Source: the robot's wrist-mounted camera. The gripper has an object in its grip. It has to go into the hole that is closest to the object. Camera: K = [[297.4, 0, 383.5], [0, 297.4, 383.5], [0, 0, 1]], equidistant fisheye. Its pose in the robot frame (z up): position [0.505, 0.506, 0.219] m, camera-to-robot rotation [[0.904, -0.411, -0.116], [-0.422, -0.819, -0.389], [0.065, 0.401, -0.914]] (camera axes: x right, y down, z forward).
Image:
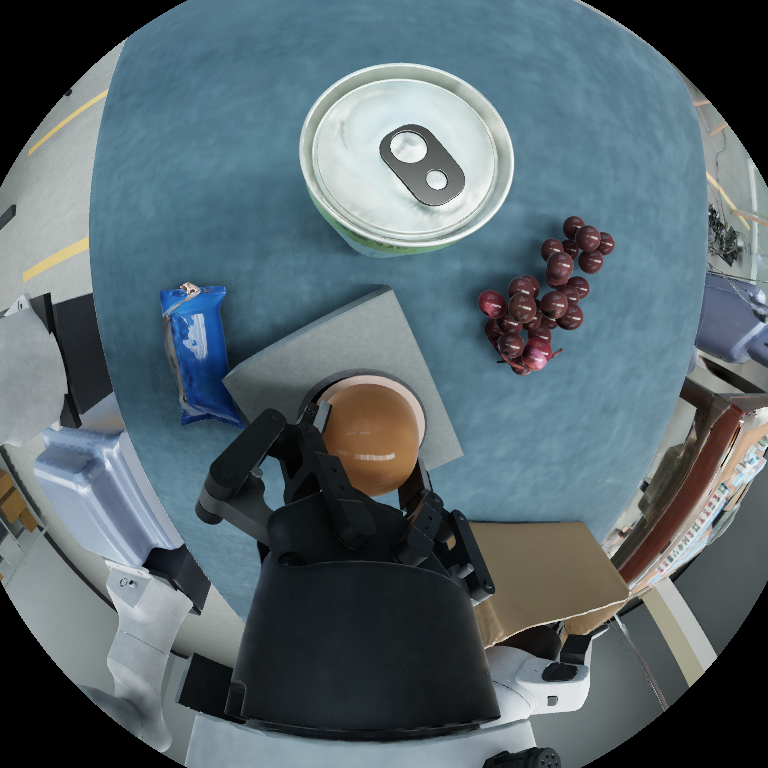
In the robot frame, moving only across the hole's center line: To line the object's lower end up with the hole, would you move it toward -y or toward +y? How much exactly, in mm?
2 mm -y

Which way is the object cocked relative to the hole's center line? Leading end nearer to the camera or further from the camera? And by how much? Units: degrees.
3° further

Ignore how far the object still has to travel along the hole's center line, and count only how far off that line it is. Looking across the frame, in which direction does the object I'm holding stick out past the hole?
To the right.

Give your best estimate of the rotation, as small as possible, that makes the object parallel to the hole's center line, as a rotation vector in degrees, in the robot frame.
[3, 0, 0]

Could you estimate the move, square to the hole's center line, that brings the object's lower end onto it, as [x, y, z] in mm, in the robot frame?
[-5.6, -1.7, 0.0]

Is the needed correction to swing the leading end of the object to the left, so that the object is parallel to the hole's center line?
Yes

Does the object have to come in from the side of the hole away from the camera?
No
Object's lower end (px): (367, 428)
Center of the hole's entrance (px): (361, 430)
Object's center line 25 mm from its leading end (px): (367, 447)
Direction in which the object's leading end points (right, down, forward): [-0.04, -0.36, 0.93]
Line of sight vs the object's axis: 30°
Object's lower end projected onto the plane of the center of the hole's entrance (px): (367, 425)
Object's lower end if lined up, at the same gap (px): (361, 433)
